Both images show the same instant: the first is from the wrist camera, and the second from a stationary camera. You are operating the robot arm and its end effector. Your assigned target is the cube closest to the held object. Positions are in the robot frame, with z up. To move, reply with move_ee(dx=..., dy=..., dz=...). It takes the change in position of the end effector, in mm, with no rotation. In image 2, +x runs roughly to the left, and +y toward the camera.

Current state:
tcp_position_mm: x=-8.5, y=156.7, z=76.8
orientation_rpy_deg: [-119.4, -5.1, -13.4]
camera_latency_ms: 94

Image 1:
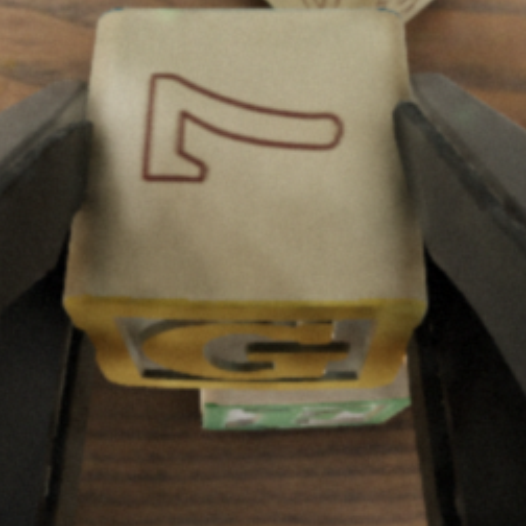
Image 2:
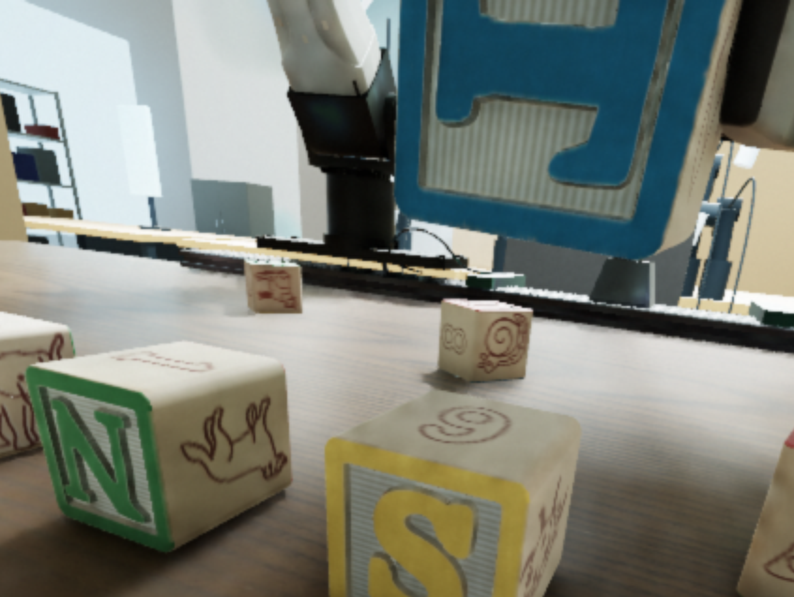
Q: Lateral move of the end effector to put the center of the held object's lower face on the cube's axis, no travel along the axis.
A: move_ee(dx=9.8, dy=-0.1, dz=0.0)
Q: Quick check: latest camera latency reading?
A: 94 ms
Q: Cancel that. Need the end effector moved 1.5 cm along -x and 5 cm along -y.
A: move_ee(dx=-15.0, dy=-50.0, dz=0.0)
